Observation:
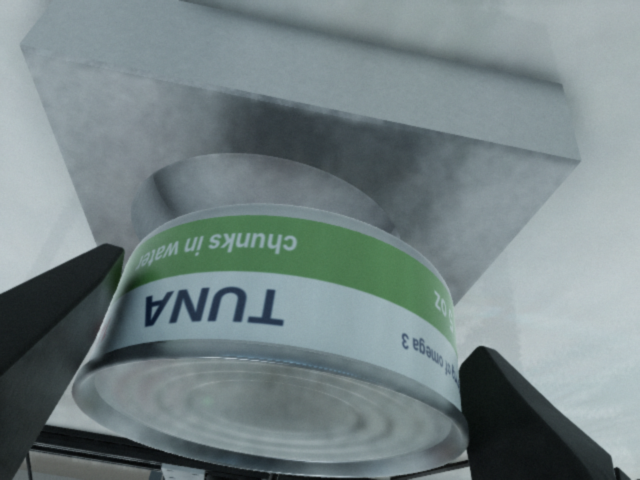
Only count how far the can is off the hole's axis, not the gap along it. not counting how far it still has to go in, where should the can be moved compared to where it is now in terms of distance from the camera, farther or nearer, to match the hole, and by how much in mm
farther, 17.0 mm
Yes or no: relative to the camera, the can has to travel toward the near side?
No
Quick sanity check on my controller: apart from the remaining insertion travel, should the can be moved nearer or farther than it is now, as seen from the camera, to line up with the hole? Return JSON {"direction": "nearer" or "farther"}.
{"direction": "farther"}
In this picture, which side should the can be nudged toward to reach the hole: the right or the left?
It should be nudged toward the left.
